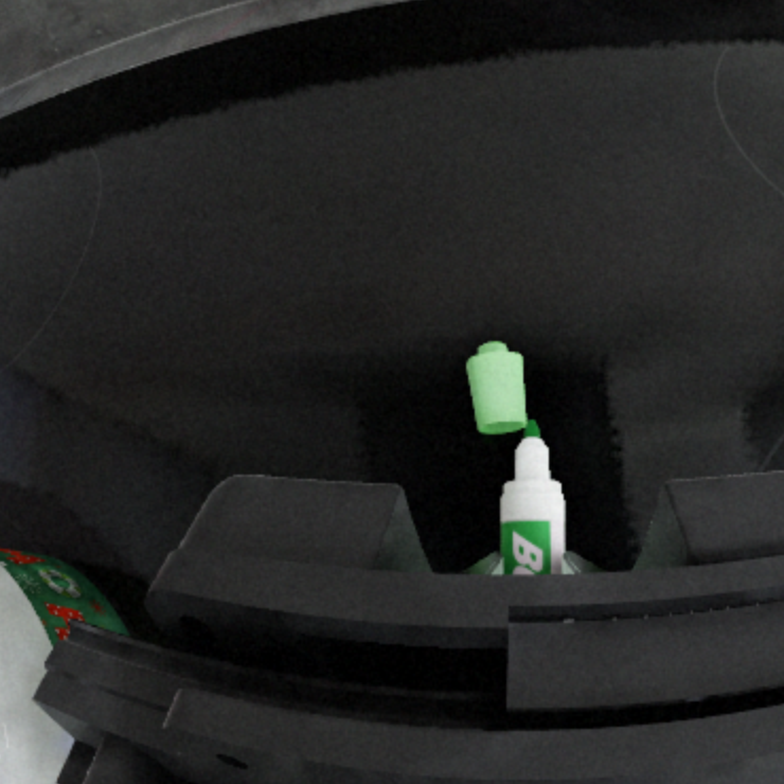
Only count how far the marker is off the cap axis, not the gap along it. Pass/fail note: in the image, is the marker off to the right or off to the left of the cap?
Off to the right

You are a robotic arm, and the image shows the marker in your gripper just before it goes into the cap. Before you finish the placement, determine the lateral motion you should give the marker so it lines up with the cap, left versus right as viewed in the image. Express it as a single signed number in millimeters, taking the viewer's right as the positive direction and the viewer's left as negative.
-9.1 mm

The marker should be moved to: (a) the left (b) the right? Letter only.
a

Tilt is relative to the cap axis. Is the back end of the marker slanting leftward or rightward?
It slants leftward.

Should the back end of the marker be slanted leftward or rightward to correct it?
It should be slanted rightward.

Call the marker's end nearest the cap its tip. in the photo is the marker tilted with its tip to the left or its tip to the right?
right

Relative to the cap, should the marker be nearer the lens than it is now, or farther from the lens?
Farther

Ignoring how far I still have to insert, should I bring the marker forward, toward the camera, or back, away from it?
I should bring it back.

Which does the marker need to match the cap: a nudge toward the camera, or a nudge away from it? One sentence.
It needs a nudge away from the camera.
